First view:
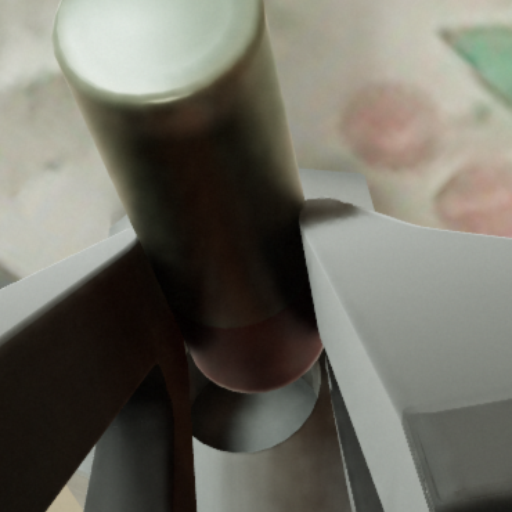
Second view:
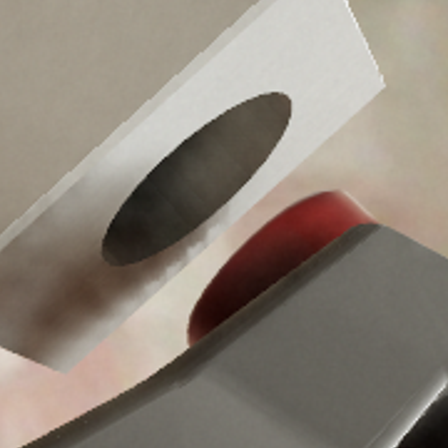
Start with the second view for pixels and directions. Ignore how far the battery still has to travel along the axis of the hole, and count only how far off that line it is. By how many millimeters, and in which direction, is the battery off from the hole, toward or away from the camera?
3 mm away from the camera

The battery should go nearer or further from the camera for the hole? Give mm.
Nearer, 3 mm.

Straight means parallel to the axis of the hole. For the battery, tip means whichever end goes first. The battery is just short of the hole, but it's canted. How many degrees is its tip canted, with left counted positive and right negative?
+3°

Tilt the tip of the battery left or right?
Right
